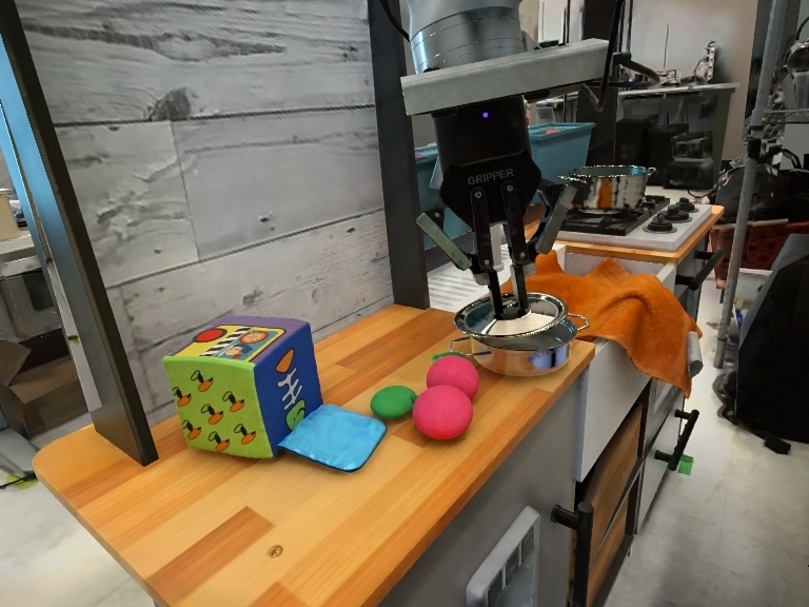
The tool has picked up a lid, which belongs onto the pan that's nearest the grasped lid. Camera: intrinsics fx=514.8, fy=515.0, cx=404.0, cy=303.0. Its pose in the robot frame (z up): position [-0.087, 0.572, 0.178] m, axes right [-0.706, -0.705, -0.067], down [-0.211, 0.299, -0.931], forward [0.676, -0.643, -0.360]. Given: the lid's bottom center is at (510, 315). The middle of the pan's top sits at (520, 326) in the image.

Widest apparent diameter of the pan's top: 111 px
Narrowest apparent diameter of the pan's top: 44 px
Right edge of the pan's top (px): (577, 327)
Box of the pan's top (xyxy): [466, 306, 577, 350]
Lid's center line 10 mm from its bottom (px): (508, 305)
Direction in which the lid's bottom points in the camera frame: [0.19, 0.92, 0.35]
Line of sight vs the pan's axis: 66°
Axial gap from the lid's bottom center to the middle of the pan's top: 17.9 mm
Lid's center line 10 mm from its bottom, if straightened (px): (510, 305)
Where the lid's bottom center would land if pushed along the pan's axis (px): (510, 334)

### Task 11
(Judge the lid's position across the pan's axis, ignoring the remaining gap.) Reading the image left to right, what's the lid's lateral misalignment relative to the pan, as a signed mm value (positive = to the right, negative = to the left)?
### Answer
-9.3 mm

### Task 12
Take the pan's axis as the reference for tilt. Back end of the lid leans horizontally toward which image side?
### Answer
Left

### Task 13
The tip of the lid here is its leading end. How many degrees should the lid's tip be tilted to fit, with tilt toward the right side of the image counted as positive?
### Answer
-7°

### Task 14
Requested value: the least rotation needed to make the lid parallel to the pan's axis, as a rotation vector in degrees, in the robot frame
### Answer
[5, -5, 0]

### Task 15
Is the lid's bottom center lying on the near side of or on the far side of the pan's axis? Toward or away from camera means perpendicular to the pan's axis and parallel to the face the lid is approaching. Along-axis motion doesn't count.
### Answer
Near side

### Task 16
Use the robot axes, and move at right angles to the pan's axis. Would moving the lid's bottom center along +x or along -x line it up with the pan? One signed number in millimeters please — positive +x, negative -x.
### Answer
1.7

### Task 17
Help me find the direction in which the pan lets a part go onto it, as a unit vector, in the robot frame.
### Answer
[0.00, 0.00, -1.00]

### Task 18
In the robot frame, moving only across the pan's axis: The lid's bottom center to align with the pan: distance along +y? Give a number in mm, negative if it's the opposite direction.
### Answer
-19.5

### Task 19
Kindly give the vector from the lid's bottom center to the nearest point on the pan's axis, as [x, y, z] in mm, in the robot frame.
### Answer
[1.7, -19.5, 0.0]
